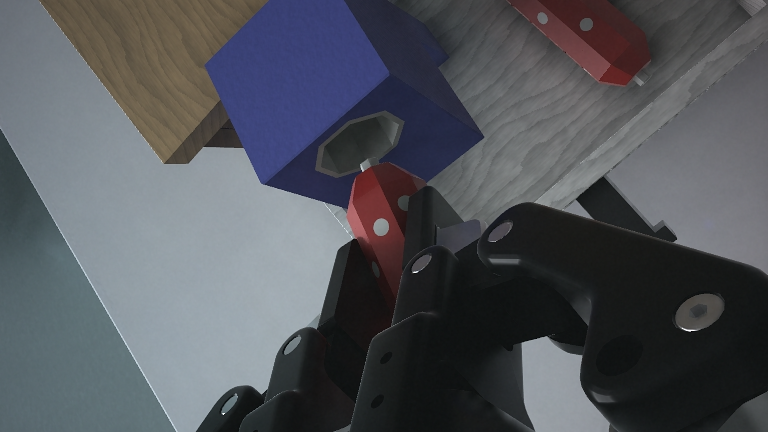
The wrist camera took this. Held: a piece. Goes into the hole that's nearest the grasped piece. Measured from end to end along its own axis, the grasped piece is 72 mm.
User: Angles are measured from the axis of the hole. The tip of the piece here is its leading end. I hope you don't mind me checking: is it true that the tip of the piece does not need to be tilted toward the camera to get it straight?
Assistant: Yes
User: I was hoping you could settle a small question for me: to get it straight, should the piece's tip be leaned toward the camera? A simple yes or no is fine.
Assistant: No
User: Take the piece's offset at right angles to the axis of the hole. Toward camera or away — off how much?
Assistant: 2.8 mm away from the camera.
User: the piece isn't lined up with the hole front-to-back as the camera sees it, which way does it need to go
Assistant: forward, toward the camera
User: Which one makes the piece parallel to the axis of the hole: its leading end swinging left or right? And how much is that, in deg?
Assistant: 4° left
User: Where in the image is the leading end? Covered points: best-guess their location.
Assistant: [368, 162]
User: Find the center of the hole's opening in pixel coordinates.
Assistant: [359, 145]
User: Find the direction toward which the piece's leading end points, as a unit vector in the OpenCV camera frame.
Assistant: [-0.40, -0.86, 0.31]
